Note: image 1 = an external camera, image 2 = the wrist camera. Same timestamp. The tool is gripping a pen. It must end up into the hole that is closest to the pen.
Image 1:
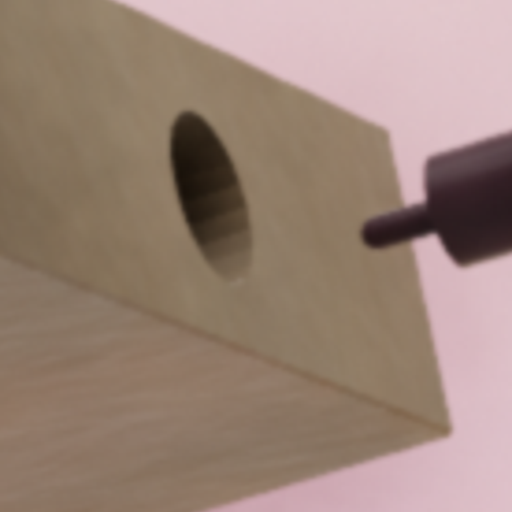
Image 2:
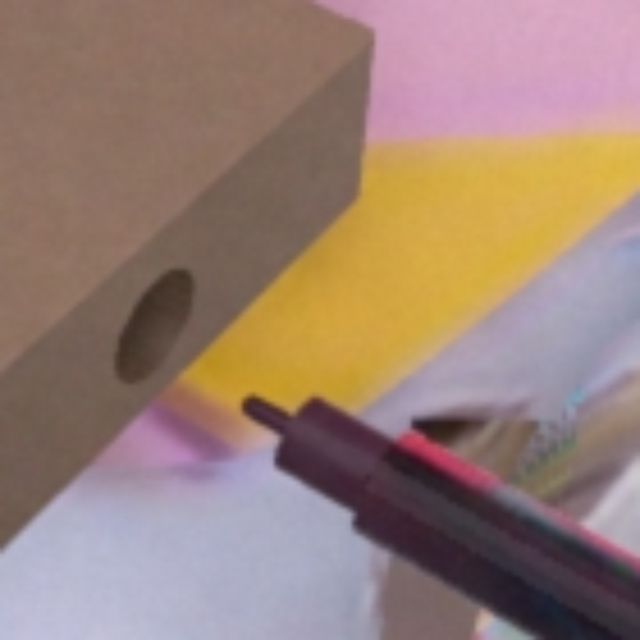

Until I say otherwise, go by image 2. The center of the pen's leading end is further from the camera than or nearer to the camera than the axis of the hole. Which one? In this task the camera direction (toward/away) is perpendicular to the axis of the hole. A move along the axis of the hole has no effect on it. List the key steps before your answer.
Image 2: leading end at [243, 400], hole at [155, 326]
Image 1: leading end at [362, 238], hole at [211, 197]
Let g be the gap along the axis, d the offset away from image 2's camera, and s the offset downward in image 2
s ≈ 2.4 mm
In image 2 it looks 12.0 mm out along the axis: 0.91 g + 0.42 d = 12.0
In image 1 it looks 6.3 mm across the axis (down is positive): 0.95 d + 0.33 s = 6.3
Solving: g = 10.5 mm, d = 5.8 mm
So: Further
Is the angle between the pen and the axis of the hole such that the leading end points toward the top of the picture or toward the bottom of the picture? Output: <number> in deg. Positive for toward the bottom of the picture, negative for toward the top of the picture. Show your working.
Leading end at [243, 400]
30 mm back along its center line: [486, 540]
If it were straight, that would be at [487, 537]
The difference has a component of 2.9 px toward the bottom of the picture
At about 10.07 px/mm, that's 2.9 / 10.07 = 0.3 mm
Its tail end leans asin(0.3 / 30) = 1° that way, so its leading end points toward the top of the picture
So: -1
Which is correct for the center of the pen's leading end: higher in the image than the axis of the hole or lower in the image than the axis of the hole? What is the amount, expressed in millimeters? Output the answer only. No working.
Lower, 2.4 mm
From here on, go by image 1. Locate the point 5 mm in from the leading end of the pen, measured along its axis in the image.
[422, 219]
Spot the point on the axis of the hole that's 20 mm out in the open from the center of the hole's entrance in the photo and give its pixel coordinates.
[453, 120]
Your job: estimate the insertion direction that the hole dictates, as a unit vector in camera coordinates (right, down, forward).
[-0.88, 0.30, 0.36]
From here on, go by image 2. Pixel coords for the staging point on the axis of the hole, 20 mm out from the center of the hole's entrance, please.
[312, 413]
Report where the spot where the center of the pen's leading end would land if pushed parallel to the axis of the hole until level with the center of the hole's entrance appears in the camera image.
[164, 356]
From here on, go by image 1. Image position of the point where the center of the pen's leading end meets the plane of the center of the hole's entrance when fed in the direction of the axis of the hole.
[235, 278]
